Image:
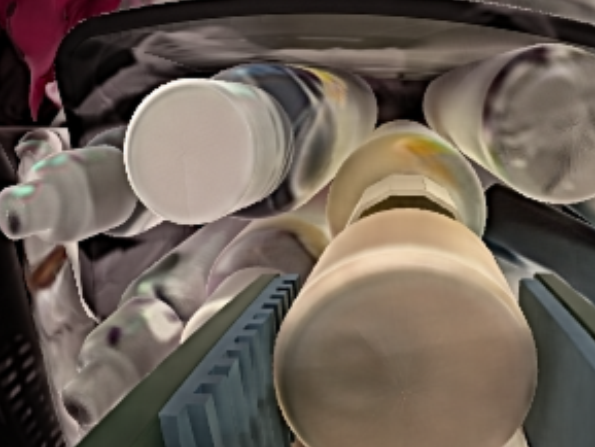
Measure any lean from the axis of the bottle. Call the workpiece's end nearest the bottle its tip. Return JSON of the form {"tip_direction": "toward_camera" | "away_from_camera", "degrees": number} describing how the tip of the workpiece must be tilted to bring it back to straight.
{"tip_direction": "toward_camera", "degrees": 2}
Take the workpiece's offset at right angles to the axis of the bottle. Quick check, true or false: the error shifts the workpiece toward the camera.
False
